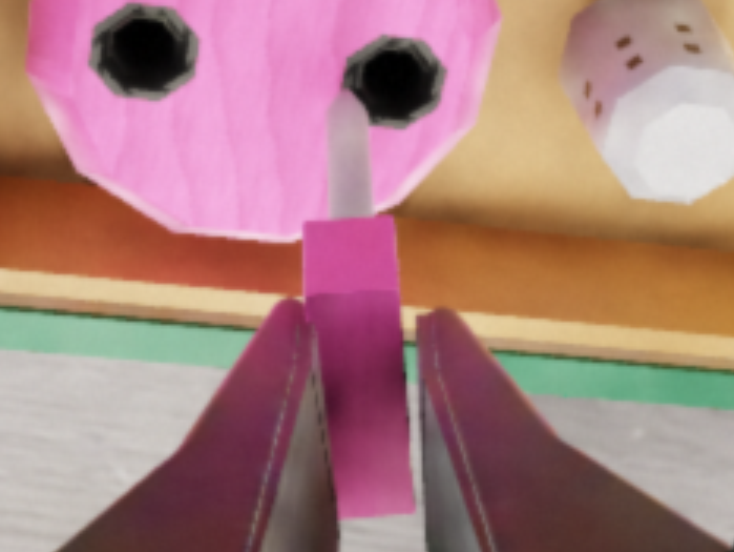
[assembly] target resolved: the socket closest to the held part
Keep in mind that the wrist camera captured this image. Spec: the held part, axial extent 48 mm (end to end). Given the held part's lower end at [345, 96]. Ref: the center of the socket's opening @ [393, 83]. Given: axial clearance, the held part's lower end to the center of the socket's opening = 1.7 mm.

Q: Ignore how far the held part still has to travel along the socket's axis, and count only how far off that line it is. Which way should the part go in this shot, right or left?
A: It should go right.

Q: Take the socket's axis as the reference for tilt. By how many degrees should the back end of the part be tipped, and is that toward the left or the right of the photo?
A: 4.7°, toward the right.

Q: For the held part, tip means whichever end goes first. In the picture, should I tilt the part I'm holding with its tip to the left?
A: Yes

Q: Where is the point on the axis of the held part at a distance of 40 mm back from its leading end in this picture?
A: [358, 346]

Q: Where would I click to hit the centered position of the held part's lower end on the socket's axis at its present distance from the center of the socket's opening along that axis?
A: [395, 91]

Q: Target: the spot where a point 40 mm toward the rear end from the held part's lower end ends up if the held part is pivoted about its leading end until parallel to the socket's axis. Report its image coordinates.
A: [399, 340]

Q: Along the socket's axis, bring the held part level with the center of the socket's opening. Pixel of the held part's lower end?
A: [343, 87]
